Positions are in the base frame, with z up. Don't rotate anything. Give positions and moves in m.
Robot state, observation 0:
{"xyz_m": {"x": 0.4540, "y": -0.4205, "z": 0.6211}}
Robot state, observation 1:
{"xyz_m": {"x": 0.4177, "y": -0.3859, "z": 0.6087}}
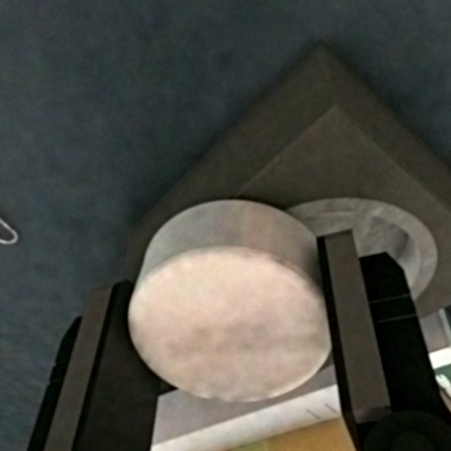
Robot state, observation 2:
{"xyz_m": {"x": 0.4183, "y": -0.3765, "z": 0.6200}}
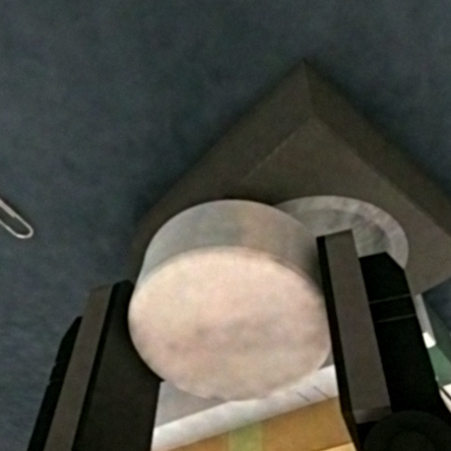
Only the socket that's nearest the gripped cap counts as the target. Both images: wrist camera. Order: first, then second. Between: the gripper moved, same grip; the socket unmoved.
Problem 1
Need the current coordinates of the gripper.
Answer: {"x": 0.4183, "y": -0.3765, "z": 0.6200}
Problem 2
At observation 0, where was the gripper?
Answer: {"x": 0.4540, "y": -0.4205, "z": 0.6211}
